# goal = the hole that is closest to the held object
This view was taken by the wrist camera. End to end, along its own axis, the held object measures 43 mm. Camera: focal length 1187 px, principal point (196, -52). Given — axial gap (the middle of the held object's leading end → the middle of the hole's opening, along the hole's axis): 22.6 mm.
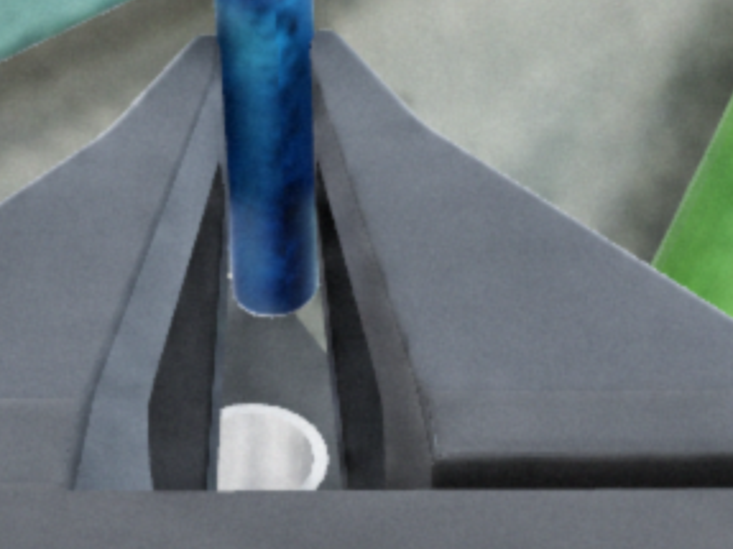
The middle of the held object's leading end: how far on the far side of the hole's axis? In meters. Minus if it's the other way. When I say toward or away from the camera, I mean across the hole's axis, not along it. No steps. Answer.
0.0026
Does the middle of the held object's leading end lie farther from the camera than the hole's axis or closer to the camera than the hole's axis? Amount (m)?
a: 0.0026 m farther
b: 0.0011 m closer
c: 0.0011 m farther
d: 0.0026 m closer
a
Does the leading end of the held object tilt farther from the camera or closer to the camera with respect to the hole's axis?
farther
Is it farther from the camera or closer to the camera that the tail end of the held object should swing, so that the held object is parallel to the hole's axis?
farther
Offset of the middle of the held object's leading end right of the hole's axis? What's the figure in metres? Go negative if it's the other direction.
0.0031
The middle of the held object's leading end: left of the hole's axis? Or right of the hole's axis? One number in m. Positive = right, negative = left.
0.0031
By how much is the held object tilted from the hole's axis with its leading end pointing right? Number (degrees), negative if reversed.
3
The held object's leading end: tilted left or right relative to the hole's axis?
right
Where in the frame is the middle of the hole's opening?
(248, 457)
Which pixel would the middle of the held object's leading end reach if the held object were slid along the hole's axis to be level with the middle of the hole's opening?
(274, 443)
